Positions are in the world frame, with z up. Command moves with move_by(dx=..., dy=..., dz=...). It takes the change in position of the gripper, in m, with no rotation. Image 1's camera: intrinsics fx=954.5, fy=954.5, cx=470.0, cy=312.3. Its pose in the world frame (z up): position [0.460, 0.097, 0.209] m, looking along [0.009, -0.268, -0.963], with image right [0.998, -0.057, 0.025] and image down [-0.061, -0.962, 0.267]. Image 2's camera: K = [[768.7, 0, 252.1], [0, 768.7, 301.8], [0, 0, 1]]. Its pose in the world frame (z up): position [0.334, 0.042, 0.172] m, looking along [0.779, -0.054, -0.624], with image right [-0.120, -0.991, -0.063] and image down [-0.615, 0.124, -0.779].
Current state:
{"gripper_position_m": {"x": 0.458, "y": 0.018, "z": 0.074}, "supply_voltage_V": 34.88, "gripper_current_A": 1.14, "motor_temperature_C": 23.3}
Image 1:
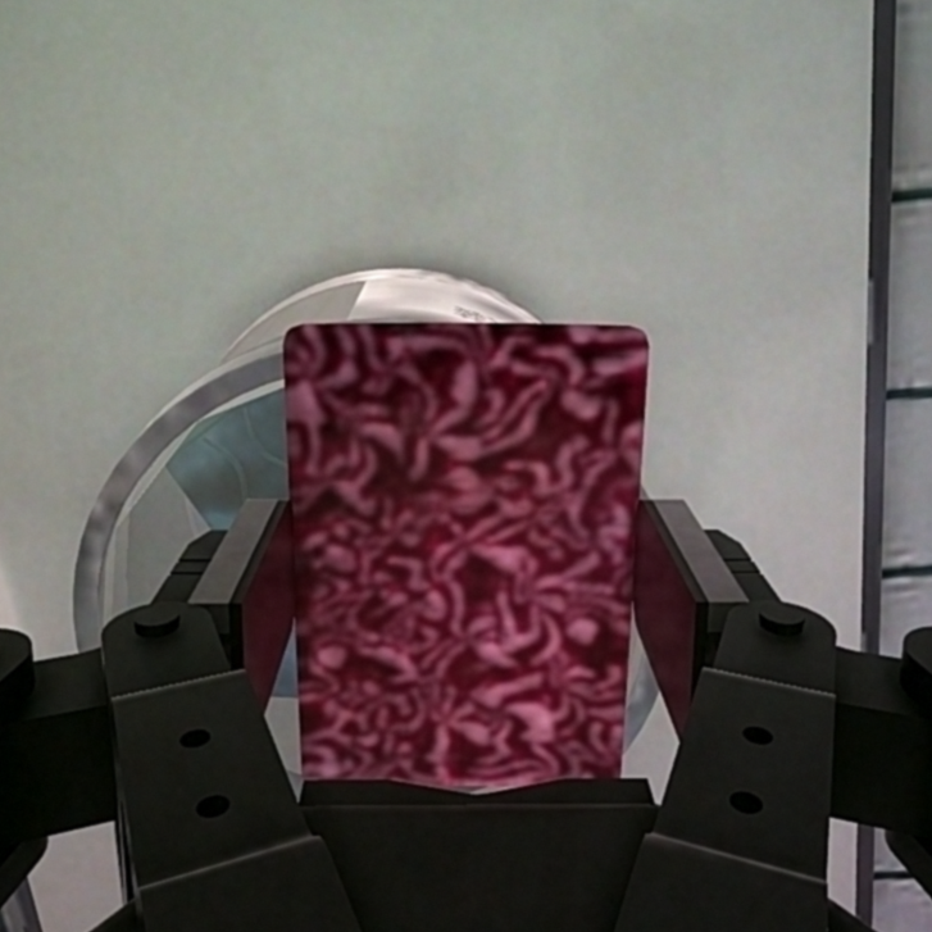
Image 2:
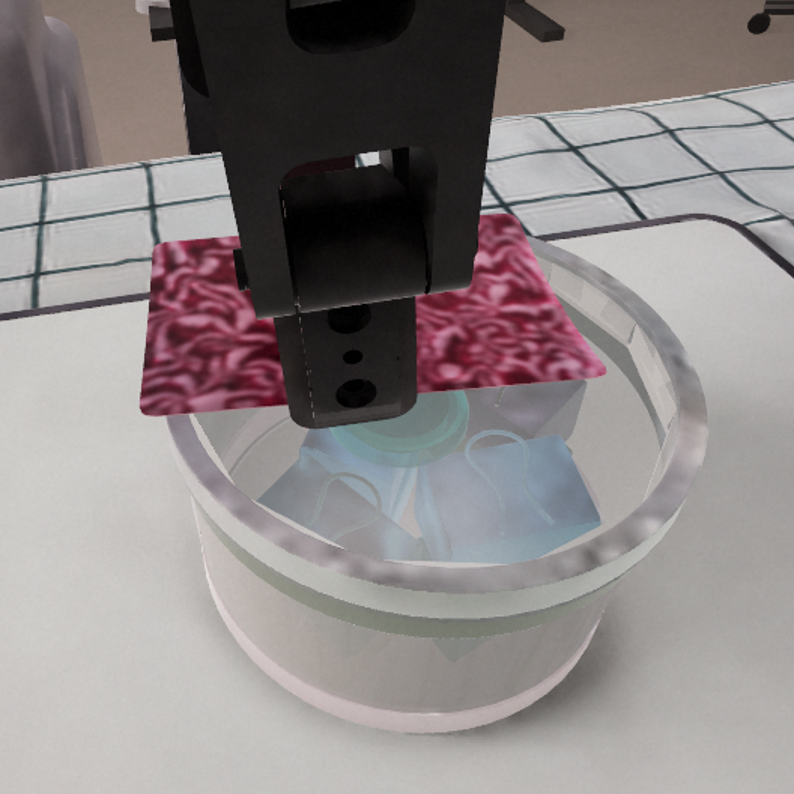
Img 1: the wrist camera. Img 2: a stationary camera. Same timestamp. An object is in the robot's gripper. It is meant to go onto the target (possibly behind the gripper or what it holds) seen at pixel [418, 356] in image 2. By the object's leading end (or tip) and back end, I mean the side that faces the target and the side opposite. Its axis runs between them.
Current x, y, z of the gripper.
{"x": 0.458, "y": 0.018, "z": 0.074}
